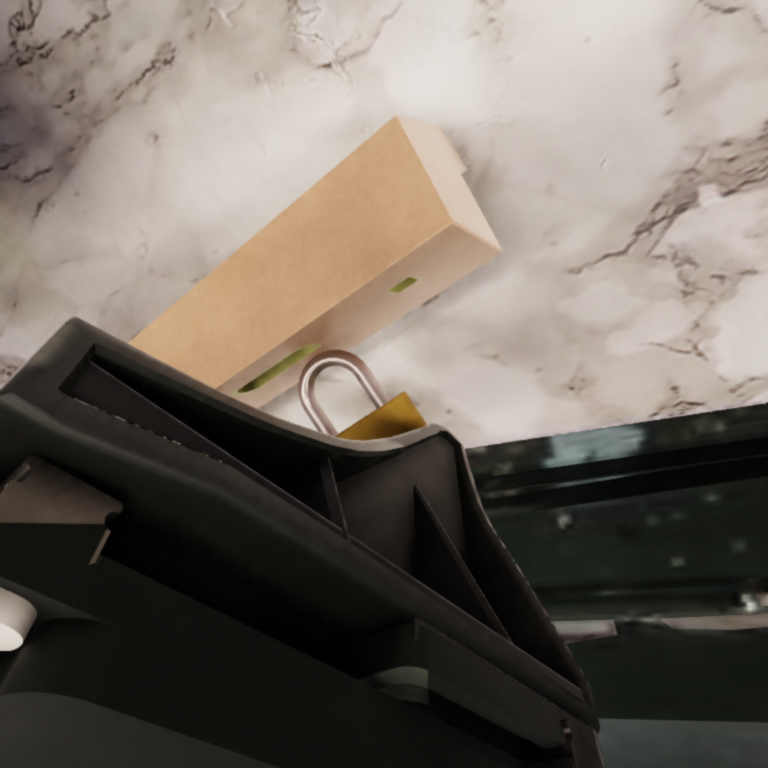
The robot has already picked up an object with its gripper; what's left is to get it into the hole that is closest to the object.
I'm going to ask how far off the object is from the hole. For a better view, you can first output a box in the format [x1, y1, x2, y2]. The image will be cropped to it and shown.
[180, 240, 460, 520]
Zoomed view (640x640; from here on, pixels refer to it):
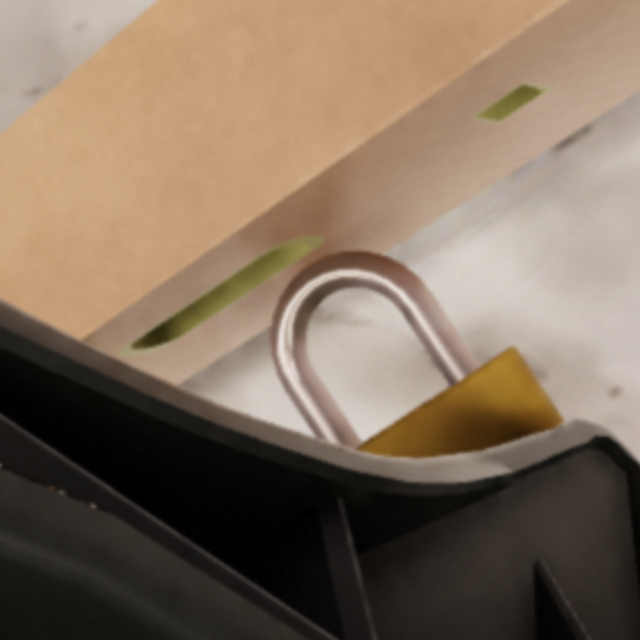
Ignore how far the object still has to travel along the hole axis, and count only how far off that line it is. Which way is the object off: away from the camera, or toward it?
away
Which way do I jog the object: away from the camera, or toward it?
toward
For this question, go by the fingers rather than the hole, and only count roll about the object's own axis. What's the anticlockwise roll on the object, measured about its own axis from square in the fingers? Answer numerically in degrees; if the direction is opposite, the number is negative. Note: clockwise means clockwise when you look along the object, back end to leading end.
-9
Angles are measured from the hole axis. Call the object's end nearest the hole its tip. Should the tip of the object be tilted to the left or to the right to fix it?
The tip should be tilted to the right.
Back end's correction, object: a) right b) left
b
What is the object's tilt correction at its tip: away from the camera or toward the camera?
The tip needs 6° away from the camera.
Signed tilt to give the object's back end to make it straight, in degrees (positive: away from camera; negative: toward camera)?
-6°
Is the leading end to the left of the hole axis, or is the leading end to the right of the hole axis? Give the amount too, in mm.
Right, 12.5 mm
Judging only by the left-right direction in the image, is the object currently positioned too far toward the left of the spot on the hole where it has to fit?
No
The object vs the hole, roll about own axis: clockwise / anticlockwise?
Clockwise
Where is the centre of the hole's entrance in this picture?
(218, 298)
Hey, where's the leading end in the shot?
(307, 265)
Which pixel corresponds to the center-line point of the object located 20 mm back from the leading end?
(388, 388)
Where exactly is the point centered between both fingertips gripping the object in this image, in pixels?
(438, 475)
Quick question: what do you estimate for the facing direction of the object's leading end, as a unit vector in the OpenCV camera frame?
[-0.55, -0.83, 0.01]
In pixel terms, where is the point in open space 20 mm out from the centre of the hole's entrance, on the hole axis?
(281, 434)
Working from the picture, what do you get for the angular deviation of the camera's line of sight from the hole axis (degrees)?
76 degrees
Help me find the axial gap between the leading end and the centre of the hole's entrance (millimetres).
0.2 mm
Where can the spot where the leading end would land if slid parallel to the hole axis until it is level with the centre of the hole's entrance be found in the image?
(306, 264)
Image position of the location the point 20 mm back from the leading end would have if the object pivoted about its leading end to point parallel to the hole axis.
(369, 397)
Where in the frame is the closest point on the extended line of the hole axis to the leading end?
(219, 300)
